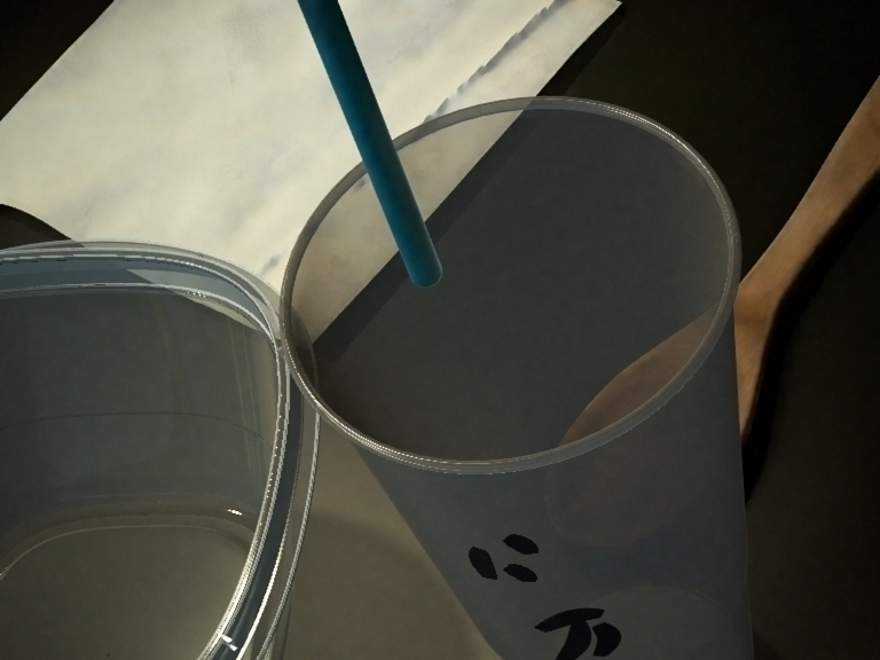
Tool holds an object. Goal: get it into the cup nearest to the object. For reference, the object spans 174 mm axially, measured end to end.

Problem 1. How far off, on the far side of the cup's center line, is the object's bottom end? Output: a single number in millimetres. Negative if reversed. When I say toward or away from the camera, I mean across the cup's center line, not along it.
4.5
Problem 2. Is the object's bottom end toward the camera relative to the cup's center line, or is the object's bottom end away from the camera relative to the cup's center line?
Away
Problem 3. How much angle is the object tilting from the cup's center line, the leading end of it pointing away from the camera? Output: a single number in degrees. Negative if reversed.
0
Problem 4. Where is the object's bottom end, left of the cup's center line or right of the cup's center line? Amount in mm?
Left, 15.3 mm
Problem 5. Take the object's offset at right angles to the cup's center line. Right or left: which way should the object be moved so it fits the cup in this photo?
right
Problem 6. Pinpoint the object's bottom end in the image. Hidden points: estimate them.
[427, 276]
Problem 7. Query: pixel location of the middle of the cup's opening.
[504, 271]
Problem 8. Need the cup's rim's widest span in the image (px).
449 px
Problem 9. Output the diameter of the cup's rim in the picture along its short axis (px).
343 px
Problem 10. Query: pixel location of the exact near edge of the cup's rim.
[569, 442]
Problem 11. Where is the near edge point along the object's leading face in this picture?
[431, 288]
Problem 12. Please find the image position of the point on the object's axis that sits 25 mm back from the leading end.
[397, 200]
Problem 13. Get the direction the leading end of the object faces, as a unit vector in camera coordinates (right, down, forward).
[0.24, 0.59, 0.77]
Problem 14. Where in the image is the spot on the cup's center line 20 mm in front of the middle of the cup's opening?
[483, 209]
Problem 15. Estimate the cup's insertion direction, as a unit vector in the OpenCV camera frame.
[0.23, 0.60, 0.77]
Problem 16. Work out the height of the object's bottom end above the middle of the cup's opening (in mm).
1.4 mm
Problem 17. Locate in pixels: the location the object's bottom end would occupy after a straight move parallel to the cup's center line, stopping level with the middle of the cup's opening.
[429, 280]
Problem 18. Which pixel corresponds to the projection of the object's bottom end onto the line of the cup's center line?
[502, 267]
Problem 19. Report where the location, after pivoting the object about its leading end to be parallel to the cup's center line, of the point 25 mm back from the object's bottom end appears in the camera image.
[398, 199]
